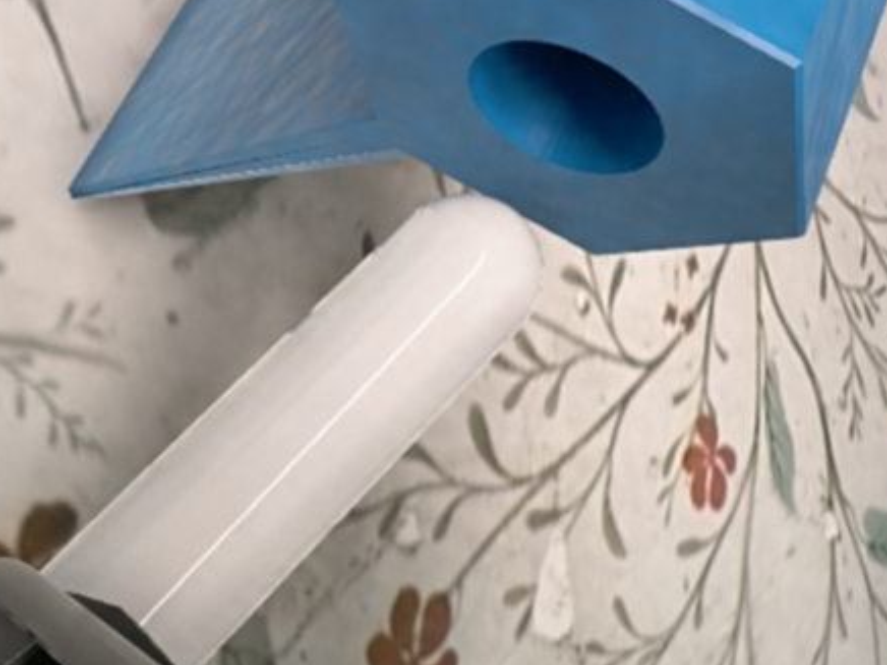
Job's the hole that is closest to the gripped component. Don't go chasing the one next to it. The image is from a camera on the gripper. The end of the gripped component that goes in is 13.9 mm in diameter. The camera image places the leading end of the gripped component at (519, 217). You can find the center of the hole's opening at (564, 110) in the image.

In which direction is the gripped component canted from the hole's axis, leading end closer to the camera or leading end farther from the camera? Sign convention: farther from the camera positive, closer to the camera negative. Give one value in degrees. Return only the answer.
-12
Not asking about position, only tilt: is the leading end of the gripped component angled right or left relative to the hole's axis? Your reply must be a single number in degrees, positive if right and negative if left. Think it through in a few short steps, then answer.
Leading end at (519, 217)
30 mm back along its center line: (267, 469)
If it were straight, that would be at (376, 529)
The difference has a component of 126.5 px left
At about 12.69 px/mm, that's 126.5 / 12.69 = 10.0 mm
Its rear end leans asin(10.0 / 30) = 19° that way, so its leading end points right
=> 19
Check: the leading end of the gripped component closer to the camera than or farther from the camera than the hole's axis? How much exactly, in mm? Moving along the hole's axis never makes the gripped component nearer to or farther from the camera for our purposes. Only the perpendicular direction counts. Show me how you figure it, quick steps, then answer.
Leading end at (519, 217), hole at (564, 110)
Gap along the axis ≈ 6.4 mm
Pushed straight in, it lands at (545, 159)
Its miss has a component of 52.7 px farther from the camera
Scale that way ≈ 6.26 px/mm
Offset = 52.7 / 6.26 = 8.4 mm
=> 8.4 mm farther
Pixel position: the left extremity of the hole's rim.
(469, 67)
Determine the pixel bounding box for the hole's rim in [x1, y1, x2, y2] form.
[467, 40, 663, 174]
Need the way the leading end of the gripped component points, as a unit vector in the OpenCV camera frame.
[0.70, -0.68, 0.22]
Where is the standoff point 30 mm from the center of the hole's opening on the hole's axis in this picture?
(421, 421)
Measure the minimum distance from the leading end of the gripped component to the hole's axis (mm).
8.4
